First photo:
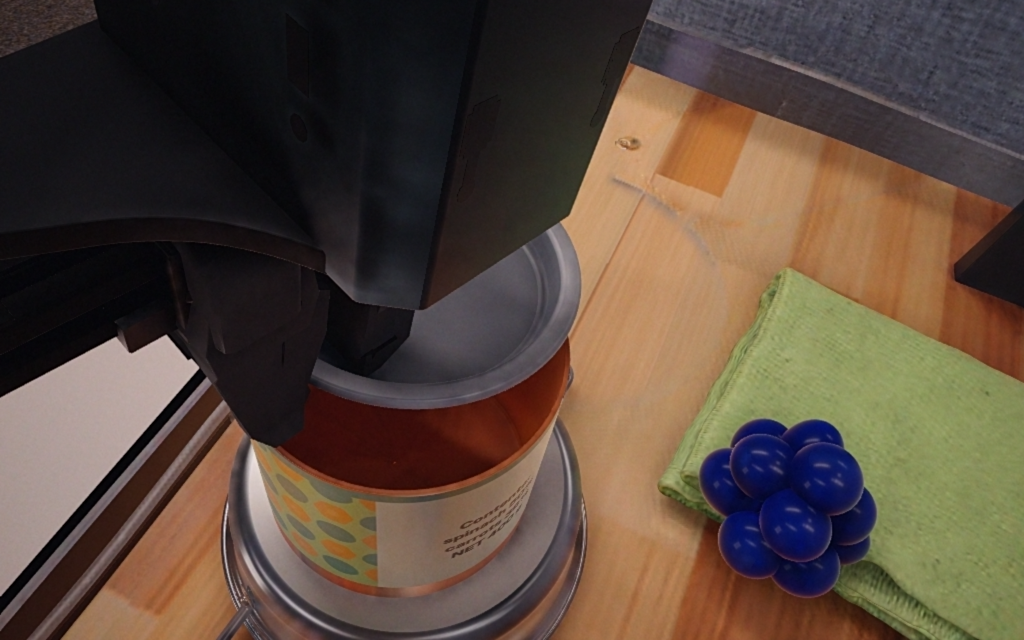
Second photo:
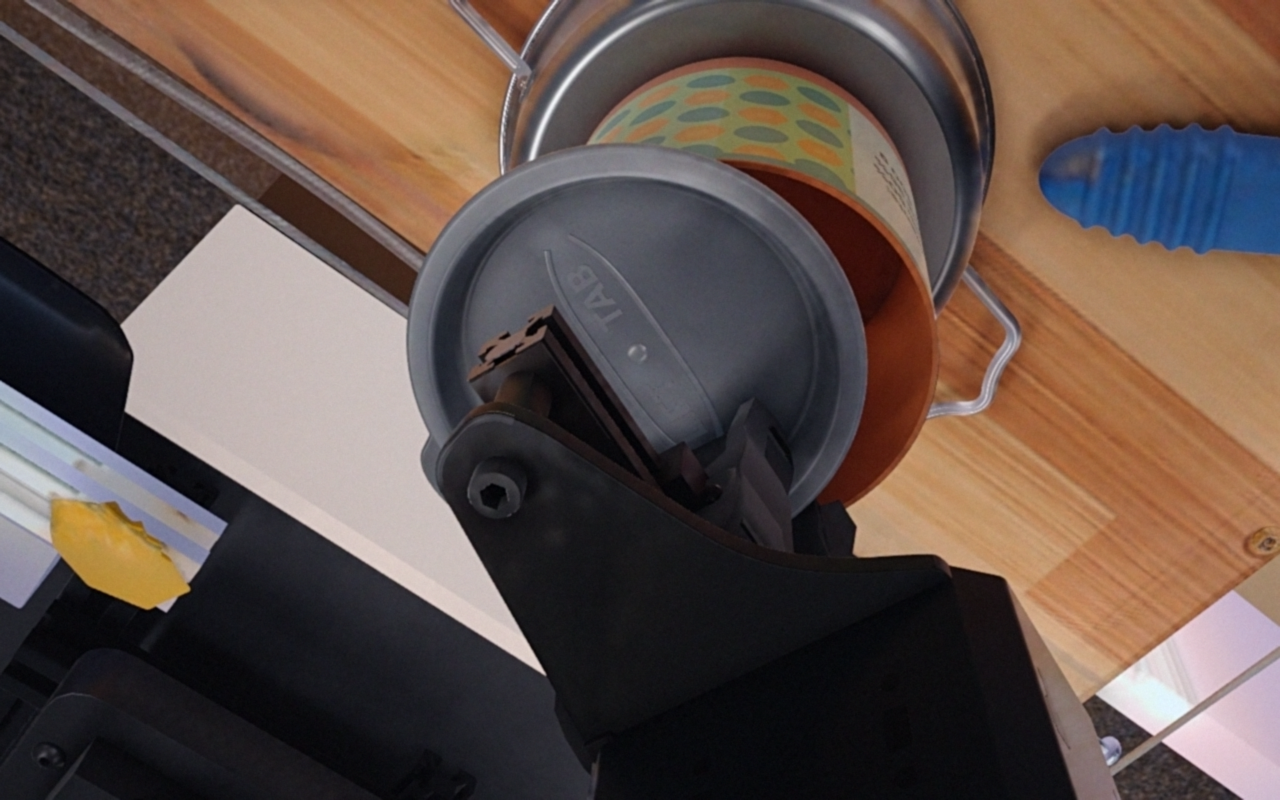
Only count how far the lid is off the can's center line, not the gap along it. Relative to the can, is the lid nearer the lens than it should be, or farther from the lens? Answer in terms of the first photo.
Farther
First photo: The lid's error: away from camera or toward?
Away from the camera.
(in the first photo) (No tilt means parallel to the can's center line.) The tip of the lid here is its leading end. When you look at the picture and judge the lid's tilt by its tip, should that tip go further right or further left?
The tip should go further right.
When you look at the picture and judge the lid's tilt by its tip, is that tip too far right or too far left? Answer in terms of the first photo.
The tip is too far left.
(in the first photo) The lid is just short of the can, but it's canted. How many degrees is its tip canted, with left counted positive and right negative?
+2°
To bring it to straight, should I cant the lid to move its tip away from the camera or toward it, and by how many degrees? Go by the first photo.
Tip away from the camera, 3°
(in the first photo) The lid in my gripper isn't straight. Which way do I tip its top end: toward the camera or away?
Toward the camera.
